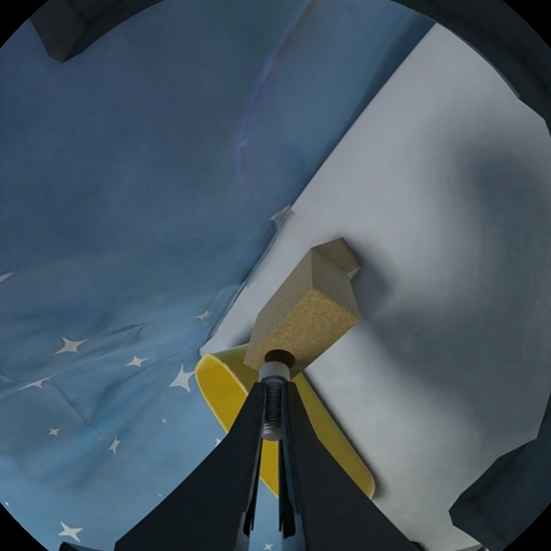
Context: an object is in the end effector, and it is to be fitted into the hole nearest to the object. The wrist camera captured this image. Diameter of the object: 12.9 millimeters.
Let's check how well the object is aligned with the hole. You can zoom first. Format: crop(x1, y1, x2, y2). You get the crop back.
crop(200, 340, 360, 500)
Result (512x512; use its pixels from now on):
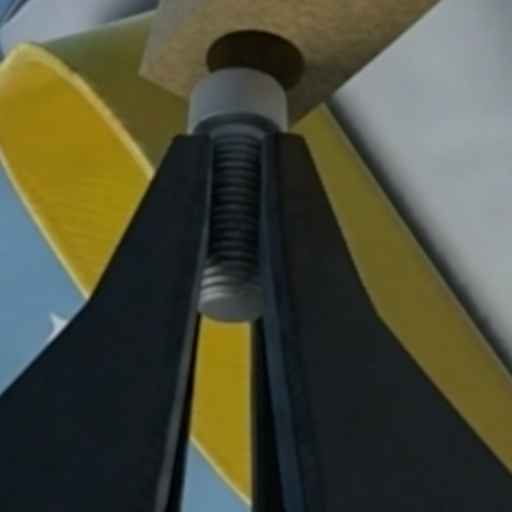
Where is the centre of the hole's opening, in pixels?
(255, 64)
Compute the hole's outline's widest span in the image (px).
101 px
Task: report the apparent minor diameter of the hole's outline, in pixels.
67 px
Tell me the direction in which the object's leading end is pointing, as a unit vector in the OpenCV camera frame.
[0.02, -0.46, 0.89]
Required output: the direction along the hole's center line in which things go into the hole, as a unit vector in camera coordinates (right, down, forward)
[0.11, -0.45, 0.88]
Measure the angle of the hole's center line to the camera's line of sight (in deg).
47°
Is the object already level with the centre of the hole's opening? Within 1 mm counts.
no
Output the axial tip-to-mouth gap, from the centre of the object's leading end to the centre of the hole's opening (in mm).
3.8 mm
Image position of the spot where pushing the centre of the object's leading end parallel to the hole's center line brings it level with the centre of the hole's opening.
(241, 76)
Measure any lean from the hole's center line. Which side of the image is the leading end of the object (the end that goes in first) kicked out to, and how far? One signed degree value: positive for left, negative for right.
5°
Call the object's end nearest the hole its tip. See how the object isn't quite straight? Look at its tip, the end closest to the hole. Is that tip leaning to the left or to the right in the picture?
Left
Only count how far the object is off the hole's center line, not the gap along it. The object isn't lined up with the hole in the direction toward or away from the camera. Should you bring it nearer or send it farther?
Nearer
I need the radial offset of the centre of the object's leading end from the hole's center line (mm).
3.4 mm
